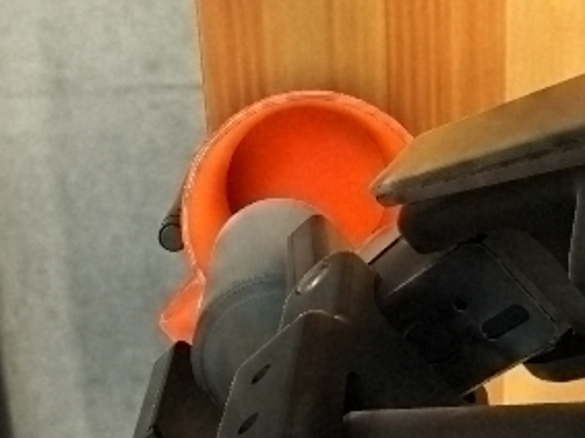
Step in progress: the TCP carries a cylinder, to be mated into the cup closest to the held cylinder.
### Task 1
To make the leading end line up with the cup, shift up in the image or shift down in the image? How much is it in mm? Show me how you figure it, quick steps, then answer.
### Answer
Leading end at x=280, y=264, cup at x=312, y=223
Gap along the axis ≈ 20.3 mm
Pushed straight in, it lands at x=279, y=240
Its miss has a component of 15.9 px down in the image
Scale that way ≈ 4.35 px/mm
Offset = 15.9 / 4.35 = 3.7 mm
Final answer: 3.7 mm up

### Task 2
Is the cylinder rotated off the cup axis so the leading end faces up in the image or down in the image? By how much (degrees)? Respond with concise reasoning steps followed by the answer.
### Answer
Leading end at x=280, y=264
30 mm back along its center line: x=279, y=312
If it were straight, that would be at x=281, y=310
The difference has a component of 1.1 px down in the image
At about 5.33 px/mm, that's 1.1 / 5.33 = 0.2 mm
Its tail end leans asin(0.2 / 30) = 0° that way
Final answer: 0°
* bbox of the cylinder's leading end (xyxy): [211, 197, 348, 328]
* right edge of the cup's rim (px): x=433, y=221
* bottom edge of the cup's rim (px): x=314, y=338
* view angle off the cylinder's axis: 16°
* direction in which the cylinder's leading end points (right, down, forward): [-0.06, -0.34, 0.94]
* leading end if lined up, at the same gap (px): x=315, y=246
